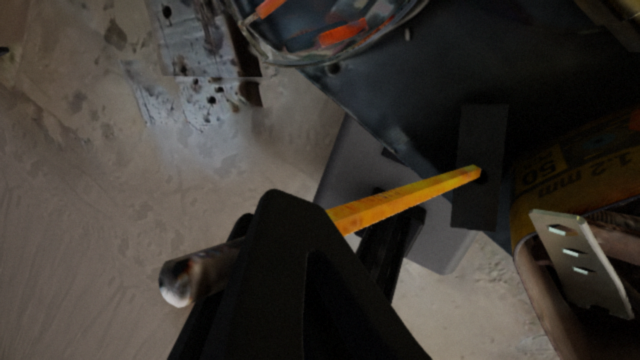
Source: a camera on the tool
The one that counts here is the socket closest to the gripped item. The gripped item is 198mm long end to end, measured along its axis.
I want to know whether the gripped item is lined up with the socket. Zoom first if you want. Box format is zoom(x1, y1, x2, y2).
zoom(430, 130, 530, 230)
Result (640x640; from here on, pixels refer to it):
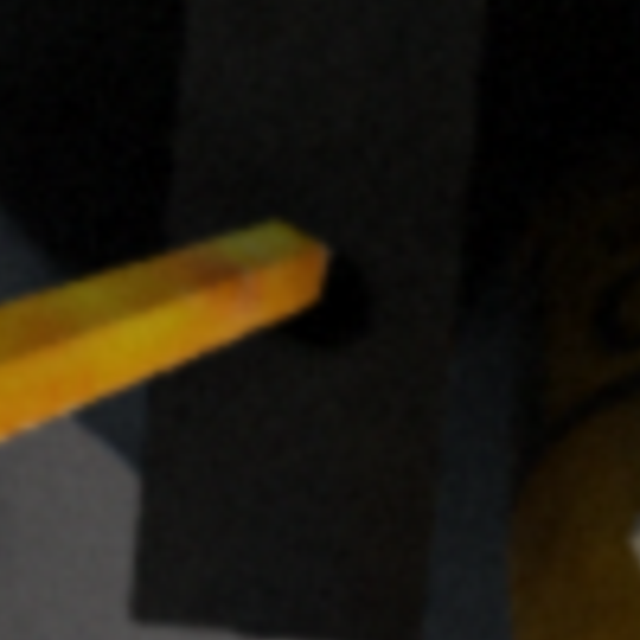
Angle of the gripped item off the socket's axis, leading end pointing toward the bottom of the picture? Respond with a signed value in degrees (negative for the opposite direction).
-3
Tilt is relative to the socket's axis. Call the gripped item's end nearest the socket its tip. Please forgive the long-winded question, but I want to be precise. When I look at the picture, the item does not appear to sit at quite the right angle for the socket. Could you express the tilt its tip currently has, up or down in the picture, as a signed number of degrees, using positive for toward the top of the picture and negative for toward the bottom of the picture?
+3°
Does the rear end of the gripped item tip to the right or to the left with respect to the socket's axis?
left
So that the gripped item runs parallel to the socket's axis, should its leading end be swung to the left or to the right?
left
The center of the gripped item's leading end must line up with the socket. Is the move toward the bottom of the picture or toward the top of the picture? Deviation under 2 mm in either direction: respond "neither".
down
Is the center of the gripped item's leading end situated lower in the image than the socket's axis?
no
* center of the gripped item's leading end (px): (322, 252)
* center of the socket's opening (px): (313, 303)
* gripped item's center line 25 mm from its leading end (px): (248, 279)
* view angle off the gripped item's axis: 13°
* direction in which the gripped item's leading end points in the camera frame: [0.56, -0.11, 0.82]
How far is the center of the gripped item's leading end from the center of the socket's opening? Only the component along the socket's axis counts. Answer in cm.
Can't tell exactly when looking along the axis: about 0.00 to 2.00 cm. A look from the side would settle it.
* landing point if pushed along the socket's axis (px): (322, 251)
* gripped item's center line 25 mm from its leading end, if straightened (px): (322, 263)
